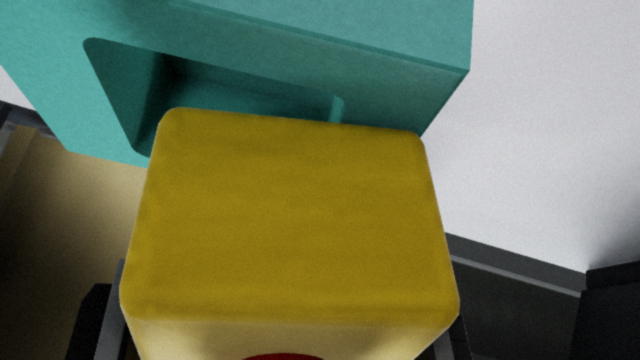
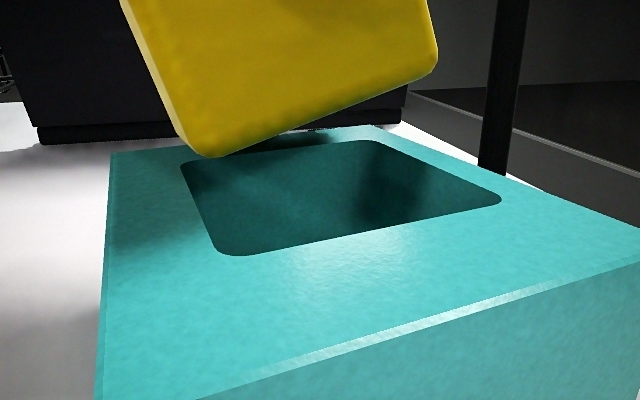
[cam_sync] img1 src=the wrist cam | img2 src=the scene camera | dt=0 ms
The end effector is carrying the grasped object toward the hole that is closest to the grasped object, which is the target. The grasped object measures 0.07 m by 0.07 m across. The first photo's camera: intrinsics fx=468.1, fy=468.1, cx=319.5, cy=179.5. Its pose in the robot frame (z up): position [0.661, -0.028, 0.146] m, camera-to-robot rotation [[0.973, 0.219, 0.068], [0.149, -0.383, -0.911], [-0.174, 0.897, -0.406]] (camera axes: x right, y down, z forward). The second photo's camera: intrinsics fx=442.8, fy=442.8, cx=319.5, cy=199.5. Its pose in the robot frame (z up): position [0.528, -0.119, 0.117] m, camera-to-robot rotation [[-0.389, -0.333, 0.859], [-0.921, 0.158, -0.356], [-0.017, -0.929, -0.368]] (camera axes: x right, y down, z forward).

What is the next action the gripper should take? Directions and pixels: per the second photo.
Tilt the grasped object's rear end 17.4° right and 3.9° towards the camera, pivoting on its leading end. Move the grasped object 7 mm right and 22 mm towards the camera. Then slide it straight in.
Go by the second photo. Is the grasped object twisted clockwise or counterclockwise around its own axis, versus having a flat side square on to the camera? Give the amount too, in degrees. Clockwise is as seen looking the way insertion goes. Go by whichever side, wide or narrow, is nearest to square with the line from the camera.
counterclockwise, 16.1°
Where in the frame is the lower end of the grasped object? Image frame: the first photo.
(284, 188)
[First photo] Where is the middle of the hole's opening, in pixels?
(221, 131)
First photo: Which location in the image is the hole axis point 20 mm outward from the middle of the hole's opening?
(204, 187)
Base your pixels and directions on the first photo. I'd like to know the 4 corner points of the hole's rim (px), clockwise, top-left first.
(75, 32), (350, 97), (313, 194), (135, 154)
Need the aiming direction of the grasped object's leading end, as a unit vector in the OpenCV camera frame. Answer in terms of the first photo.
[-0.04, -0.79, 0.61]
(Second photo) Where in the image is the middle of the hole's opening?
(321, 178)
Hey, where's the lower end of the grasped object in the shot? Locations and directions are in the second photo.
(294, 114)
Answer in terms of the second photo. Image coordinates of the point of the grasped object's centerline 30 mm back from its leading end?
(261, 17)
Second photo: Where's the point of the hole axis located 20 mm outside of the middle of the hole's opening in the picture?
(320, 107)
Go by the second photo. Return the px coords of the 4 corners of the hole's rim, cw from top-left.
(177, 162), (370, 138), (513, 201), (220, 261)
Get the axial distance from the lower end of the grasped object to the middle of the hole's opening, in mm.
14 mm
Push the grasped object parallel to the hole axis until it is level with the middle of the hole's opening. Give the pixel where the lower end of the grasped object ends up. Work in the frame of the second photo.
(296, 157)
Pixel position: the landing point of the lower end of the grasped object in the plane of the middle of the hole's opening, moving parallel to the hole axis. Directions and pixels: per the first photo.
(292, 149)
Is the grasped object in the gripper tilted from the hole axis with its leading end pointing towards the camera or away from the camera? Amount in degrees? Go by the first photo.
away, 15.8°
